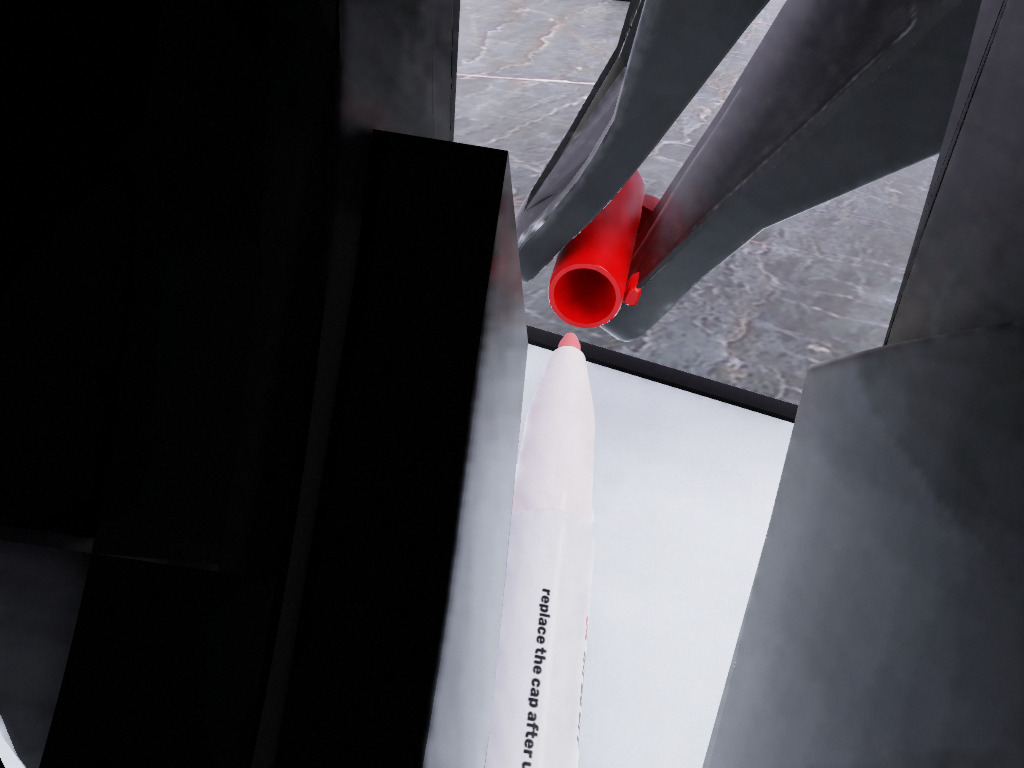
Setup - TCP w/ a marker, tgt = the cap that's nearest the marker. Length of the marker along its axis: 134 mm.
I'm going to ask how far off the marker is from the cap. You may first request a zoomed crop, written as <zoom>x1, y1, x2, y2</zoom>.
<zoom>410, 160, 800, 550</zoom>
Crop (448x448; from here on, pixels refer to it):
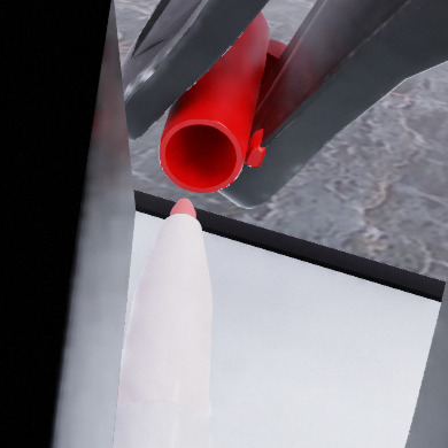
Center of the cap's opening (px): [200, 156]
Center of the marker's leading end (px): [185, 202]
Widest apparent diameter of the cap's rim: 72 px
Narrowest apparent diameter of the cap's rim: 63 px
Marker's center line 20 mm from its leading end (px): [169, 333]
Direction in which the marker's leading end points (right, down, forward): [0.12, -0.69, 0.72]
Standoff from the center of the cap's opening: 14.2 mm
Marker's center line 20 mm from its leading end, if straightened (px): [158, 303]
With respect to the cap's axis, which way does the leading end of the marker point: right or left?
Left
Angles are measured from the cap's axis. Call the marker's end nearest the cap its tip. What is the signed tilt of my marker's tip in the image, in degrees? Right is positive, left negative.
-5.4°
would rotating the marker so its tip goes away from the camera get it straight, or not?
yes
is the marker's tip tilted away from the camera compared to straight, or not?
no
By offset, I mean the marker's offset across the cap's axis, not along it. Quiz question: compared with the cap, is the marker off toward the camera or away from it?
Toward it
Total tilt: 11.4 deg
